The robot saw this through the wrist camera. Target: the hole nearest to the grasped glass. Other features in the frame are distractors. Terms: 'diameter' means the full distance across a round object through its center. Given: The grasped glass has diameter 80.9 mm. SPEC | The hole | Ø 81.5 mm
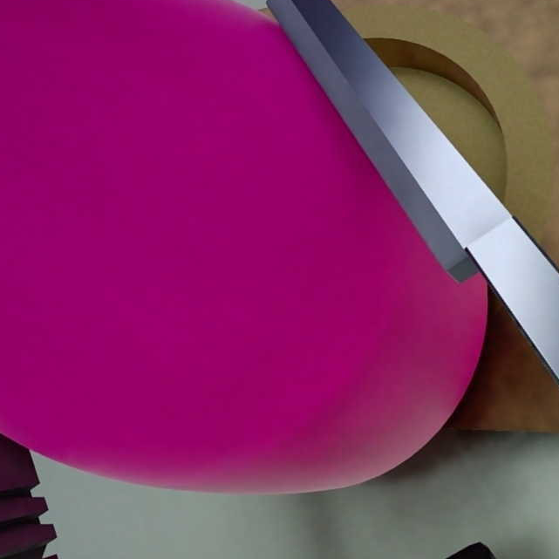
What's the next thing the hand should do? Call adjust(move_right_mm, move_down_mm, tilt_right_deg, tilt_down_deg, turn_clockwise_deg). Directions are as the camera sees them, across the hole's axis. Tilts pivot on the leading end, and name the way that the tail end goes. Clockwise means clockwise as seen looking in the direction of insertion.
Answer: adjust(5.6, -32.1, 0, 1, 0)
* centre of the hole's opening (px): (340, 180)
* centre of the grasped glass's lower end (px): (310, 302)
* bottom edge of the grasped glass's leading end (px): (308, 490)
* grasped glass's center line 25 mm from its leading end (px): (259, 276)
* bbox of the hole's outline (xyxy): [204, 37, 506, 342]
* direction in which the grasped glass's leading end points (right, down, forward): [0.41, 0.31, 0.86]
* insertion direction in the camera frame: [0.40, 0.29, 0.87]
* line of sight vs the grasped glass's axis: 27 deg
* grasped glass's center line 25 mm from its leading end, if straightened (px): (260, 279)
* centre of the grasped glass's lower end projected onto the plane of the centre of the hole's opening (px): (321, 307)
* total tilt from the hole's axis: 2 deg
